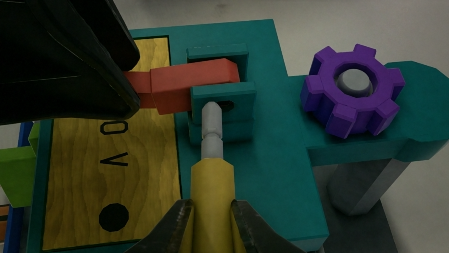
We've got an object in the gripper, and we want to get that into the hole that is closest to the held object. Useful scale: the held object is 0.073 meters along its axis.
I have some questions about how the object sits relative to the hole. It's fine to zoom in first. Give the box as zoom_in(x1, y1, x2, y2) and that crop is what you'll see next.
zoom_in(130, 20, 270, 160)
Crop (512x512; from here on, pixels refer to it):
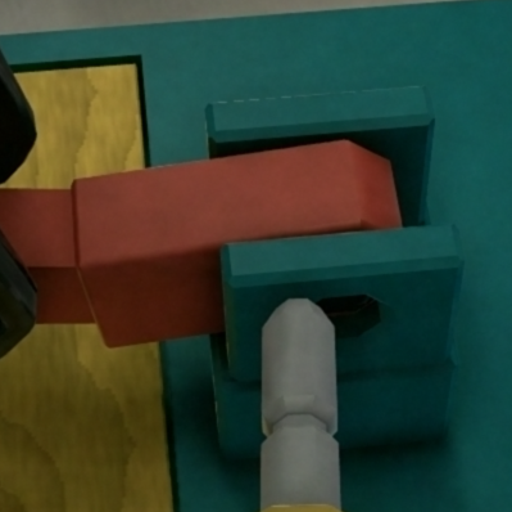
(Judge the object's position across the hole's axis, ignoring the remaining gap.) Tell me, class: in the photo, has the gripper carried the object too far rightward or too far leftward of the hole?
It has carried it too far leftward.
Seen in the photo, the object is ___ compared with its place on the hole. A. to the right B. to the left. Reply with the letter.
B
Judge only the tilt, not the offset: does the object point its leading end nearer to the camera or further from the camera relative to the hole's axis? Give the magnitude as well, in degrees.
13° further
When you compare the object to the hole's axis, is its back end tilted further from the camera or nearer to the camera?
nearer
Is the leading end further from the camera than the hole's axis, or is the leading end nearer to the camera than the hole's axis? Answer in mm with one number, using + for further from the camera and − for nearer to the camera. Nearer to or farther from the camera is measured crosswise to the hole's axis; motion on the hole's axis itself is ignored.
-9.2
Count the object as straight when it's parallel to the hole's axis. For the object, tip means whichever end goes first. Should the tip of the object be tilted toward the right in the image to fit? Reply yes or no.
no
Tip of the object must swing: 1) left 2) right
1
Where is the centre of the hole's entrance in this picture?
(344, 325)
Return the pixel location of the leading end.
(298, 313)
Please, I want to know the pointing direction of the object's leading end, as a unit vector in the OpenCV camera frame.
[-0.03, -0.72, 0.69]
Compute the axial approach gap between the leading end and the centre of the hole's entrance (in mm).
3.7
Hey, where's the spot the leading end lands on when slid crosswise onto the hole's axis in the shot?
(347, 351)
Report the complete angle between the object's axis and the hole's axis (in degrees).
14
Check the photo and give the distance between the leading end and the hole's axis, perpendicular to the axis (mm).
10.6
